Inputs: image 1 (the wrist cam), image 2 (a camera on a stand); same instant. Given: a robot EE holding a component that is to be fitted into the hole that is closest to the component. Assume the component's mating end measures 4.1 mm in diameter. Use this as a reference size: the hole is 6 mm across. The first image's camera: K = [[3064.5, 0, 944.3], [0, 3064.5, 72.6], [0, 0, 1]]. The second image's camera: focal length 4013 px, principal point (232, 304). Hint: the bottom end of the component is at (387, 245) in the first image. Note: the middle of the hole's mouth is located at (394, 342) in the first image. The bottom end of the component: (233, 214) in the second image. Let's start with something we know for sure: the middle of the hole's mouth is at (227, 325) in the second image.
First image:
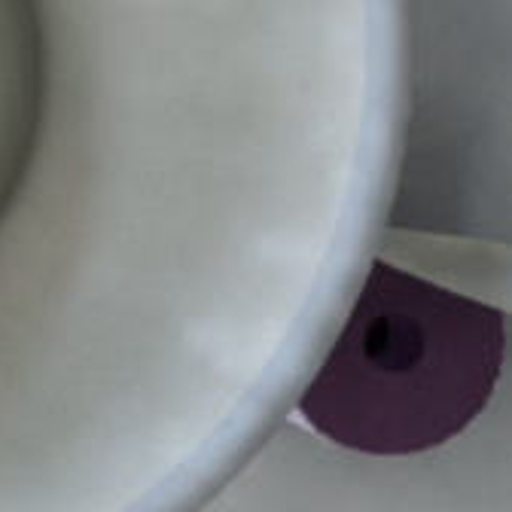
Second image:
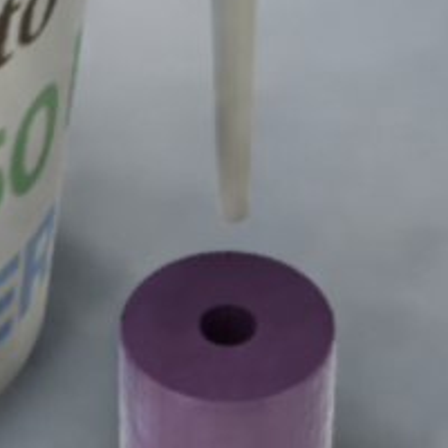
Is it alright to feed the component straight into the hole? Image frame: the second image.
Not yet. Shift the component 10.1 mm toward the camera. Then push it straight in.
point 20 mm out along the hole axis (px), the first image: (439, 355)
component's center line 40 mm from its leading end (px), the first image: (480, 270)
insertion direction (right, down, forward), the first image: [-0.37, 0.02, 0.93]
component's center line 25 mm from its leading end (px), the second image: (233, 37)
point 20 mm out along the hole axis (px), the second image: (230, 185)
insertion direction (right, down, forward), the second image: [-0.01, 0.71, 0.71]
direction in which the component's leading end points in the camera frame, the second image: [0.00, 0.69, 0.72]
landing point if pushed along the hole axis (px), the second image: (232, 257)
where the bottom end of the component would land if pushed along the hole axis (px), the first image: (373, 243)

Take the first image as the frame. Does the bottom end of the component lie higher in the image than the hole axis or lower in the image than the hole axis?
higher

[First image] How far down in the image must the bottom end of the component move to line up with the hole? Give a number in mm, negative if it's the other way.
+9.9
